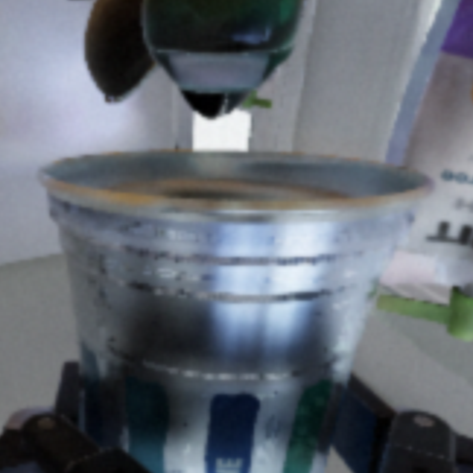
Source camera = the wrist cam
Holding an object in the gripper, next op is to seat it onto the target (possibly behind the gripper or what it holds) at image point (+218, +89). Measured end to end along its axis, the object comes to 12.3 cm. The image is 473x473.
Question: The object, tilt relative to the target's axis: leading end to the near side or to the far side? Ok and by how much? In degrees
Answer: 11° to the far side

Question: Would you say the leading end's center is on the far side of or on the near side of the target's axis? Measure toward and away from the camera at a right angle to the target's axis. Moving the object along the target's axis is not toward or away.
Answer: far side
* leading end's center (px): (220, 165)
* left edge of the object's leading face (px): (46, 161)
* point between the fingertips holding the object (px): (193, 376)
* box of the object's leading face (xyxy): [37, 148, 436, 202]
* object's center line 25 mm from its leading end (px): (213, 256)
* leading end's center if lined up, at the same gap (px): (211, 183)
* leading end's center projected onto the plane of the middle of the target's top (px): (228, 79)
